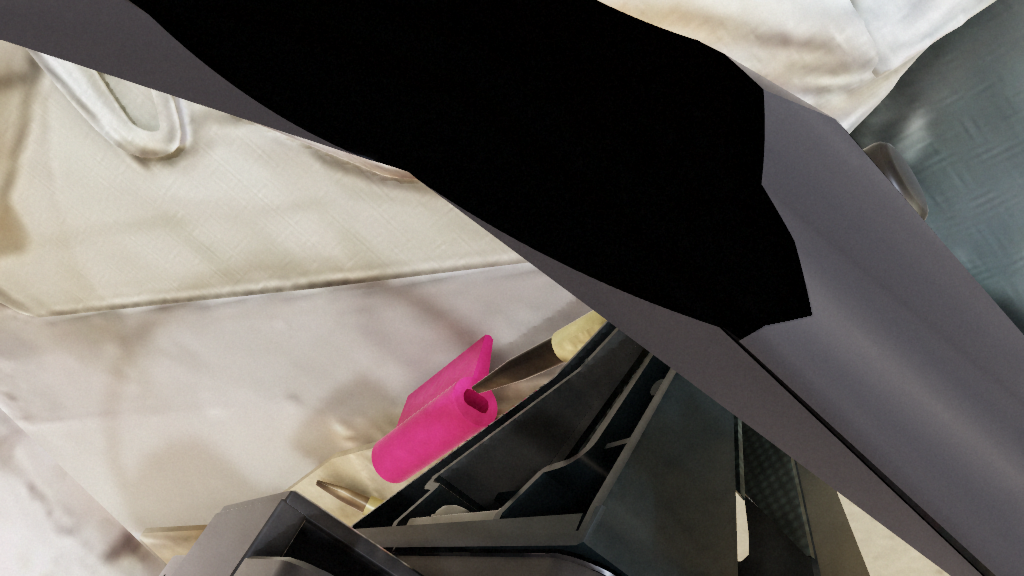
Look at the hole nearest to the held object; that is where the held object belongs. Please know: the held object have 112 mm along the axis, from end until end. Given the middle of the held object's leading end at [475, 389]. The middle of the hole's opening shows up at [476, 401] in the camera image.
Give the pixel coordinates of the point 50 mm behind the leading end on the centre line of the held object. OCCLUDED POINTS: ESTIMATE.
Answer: [621, 317]
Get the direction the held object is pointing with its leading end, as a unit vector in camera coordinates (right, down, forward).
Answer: [-0.67, 0.41, 0.62]
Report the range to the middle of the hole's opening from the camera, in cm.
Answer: 19.7 cm
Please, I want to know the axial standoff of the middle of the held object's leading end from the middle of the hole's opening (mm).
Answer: 6.3 mm
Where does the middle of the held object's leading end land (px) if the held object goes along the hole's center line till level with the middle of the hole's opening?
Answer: [462, 399]
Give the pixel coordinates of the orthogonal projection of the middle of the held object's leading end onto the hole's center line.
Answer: [489, 391]
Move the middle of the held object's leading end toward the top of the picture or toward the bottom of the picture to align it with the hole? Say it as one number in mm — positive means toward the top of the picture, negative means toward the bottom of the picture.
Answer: -2.5
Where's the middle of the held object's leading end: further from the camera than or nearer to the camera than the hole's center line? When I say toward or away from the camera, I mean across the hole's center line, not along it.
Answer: nearer
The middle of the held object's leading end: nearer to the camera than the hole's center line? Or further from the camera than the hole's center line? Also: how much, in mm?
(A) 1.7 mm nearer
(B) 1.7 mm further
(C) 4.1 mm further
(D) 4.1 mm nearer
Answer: D
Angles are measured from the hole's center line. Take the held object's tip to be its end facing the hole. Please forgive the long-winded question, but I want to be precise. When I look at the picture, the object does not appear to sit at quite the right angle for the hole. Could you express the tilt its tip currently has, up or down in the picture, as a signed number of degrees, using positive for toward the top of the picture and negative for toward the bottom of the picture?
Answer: +7°
